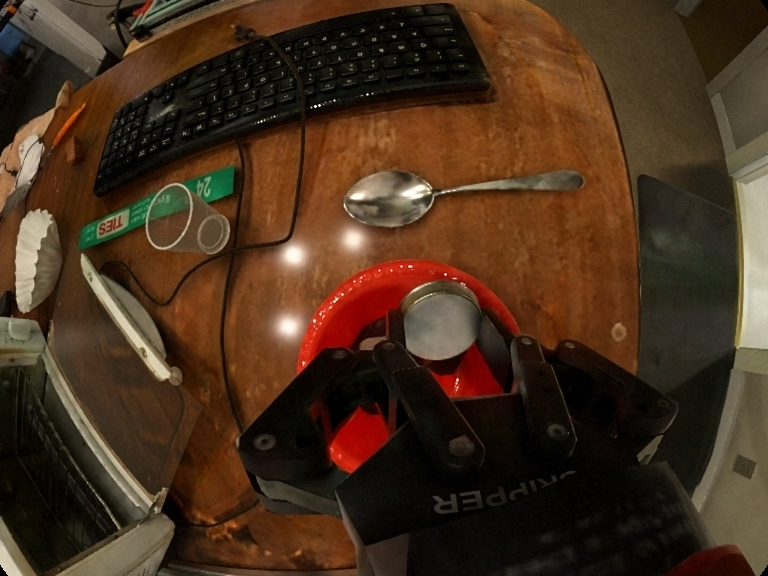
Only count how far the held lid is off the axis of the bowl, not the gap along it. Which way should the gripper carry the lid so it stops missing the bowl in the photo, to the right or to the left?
It should carry it to the left.
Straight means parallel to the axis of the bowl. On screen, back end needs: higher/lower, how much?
Higher, 34°
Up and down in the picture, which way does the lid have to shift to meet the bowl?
Down
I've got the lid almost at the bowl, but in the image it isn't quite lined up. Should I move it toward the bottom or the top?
bottom
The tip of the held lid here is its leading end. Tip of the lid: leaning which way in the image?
Left
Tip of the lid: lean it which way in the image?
Right
